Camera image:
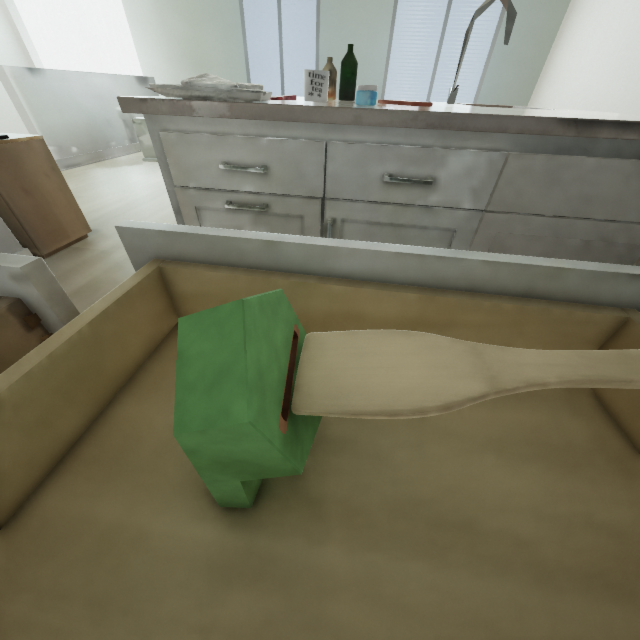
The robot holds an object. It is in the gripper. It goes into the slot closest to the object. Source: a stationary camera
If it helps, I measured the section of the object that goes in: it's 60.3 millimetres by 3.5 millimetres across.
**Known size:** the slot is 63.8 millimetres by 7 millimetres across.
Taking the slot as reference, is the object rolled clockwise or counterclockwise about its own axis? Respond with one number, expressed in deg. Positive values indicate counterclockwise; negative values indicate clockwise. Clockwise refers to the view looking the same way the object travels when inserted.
-1.2
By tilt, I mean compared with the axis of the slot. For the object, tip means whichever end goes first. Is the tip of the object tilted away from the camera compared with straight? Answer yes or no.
no
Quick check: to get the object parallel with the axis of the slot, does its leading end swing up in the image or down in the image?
Down
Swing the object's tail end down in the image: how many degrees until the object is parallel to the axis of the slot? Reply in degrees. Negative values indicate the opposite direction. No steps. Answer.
-12.3
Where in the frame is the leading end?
[298, 368]
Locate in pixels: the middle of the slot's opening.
[291, 369]
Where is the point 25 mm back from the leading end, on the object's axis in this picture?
[340, 368]
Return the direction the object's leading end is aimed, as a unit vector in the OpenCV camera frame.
[-0.99, 0.02, 0.14]
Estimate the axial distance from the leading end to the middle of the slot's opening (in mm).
4
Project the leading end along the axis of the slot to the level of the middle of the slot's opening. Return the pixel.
[291, 369]
